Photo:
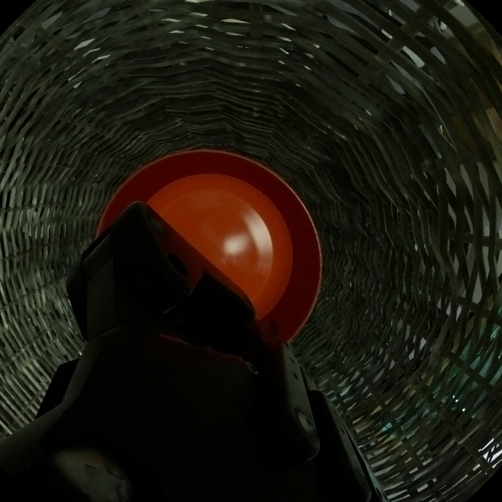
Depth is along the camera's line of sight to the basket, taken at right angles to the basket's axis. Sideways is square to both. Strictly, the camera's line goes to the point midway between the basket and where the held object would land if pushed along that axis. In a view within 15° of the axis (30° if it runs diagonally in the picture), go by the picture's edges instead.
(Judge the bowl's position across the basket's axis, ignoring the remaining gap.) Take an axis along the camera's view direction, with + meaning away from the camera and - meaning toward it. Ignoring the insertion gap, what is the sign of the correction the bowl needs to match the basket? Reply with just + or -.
+
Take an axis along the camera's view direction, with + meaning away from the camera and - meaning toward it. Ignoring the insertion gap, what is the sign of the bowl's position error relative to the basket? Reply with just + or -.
-
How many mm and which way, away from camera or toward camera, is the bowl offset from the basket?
21 mm toward the camera.
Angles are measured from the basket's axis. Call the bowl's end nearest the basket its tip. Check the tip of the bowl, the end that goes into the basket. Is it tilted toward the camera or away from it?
Away from it
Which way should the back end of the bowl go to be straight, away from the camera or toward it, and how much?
Away from the camera, 5 degrees.
